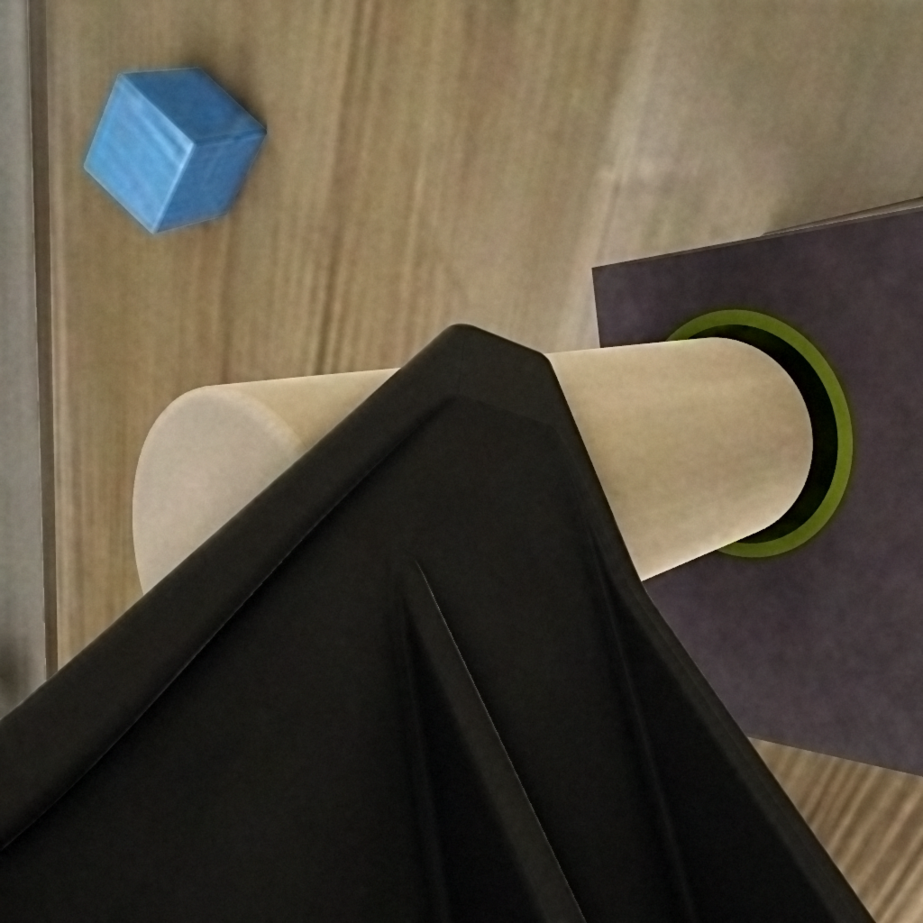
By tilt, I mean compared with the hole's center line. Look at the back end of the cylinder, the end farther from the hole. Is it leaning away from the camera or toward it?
Toward it
